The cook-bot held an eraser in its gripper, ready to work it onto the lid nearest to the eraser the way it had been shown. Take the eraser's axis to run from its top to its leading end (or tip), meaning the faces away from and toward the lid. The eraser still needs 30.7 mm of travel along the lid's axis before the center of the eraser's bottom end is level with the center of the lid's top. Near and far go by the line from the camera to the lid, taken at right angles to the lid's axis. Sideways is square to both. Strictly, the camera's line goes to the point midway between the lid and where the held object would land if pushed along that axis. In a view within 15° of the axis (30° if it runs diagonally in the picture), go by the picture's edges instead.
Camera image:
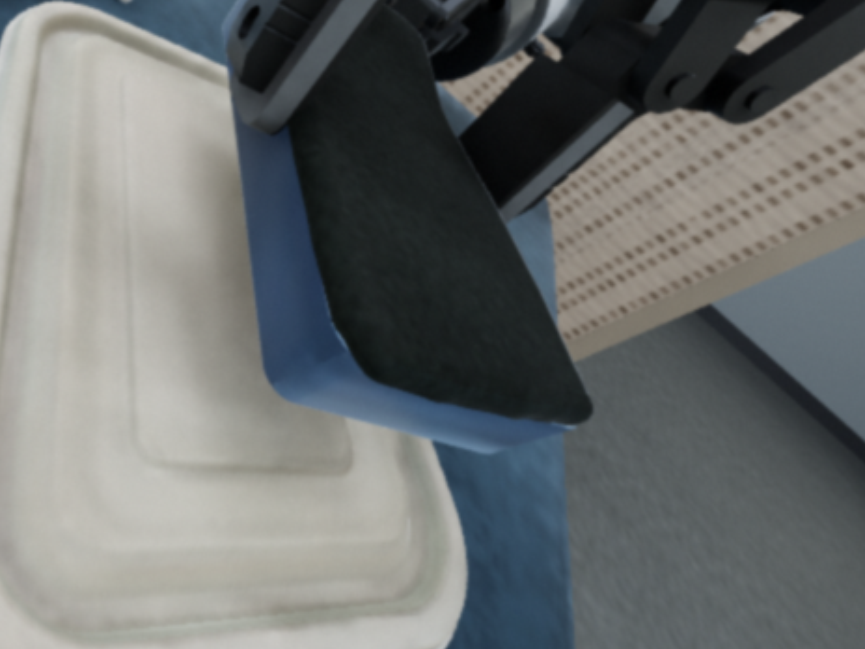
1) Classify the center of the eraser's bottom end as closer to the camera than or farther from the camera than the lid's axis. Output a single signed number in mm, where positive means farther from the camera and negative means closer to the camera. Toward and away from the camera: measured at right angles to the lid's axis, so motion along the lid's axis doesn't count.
1
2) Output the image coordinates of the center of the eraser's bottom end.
(329, 192)
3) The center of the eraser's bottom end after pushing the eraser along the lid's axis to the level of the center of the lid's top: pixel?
(251, 262)
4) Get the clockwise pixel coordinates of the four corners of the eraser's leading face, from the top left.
(219, 17), (361, 97), (499, 460), (262, 398)
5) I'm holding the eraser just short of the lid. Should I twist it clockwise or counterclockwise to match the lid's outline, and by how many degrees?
Counterclockwise, 5 degrees.
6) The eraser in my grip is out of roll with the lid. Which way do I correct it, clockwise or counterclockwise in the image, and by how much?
Counterclockwise, by 5°.
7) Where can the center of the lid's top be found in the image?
(222, 235)
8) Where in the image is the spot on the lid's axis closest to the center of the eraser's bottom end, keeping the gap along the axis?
(295, 161)
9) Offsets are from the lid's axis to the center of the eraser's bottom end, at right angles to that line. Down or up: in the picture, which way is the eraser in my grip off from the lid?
down
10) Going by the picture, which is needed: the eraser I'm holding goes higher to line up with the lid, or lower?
higher
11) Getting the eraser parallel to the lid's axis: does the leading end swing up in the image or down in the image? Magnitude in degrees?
Down, 1°
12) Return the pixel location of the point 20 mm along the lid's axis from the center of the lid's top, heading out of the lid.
(267, 189)
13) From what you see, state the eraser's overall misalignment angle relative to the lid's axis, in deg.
1°
